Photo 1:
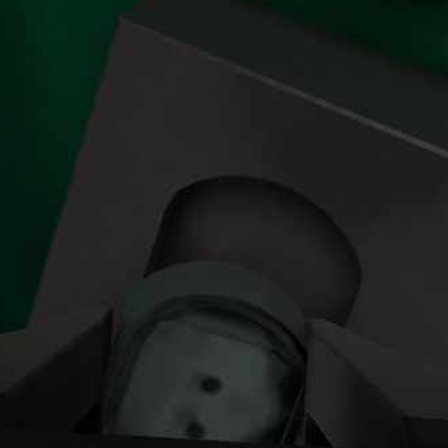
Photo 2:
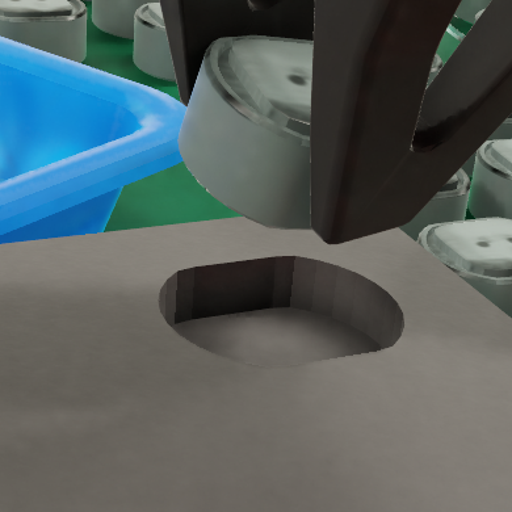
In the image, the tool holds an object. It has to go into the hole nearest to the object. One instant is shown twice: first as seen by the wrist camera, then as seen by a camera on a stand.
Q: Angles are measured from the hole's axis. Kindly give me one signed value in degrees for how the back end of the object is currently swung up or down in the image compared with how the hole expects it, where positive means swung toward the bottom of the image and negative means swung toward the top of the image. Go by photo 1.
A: -4°
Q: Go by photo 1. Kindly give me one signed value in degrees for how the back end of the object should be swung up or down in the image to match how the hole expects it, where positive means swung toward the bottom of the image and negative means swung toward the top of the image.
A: +4°
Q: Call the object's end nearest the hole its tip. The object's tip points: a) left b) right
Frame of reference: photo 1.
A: a
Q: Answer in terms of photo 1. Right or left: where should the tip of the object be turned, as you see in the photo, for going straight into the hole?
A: right
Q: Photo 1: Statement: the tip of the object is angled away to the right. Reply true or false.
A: false
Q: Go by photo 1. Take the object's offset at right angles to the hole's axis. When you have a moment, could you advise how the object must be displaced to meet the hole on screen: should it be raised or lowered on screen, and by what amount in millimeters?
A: Raised, 2 mm
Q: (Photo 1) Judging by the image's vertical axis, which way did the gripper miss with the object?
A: Down
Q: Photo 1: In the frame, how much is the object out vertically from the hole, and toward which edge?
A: 2 mm, toward the bottom edge
